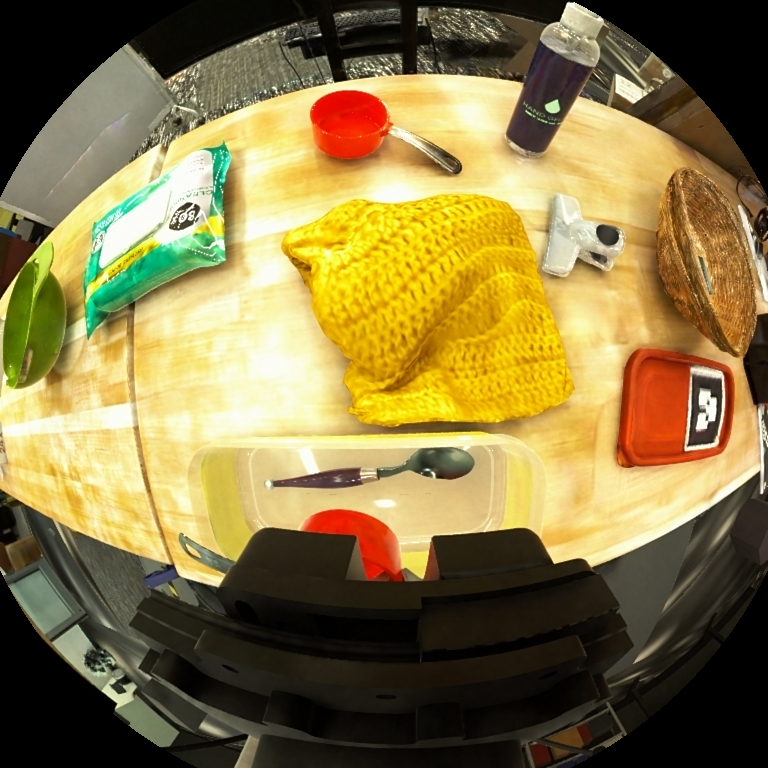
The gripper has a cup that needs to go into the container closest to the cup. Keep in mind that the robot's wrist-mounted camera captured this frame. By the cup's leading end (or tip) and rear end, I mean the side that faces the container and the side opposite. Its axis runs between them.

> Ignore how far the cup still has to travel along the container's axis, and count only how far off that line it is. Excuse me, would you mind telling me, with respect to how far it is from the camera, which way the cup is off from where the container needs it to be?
Too far from the camera

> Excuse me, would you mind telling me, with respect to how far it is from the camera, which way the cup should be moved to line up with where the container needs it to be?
Nearer the camera

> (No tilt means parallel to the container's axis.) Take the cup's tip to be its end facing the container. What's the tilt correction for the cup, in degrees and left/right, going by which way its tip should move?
5° right

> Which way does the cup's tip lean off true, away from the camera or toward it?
Toward
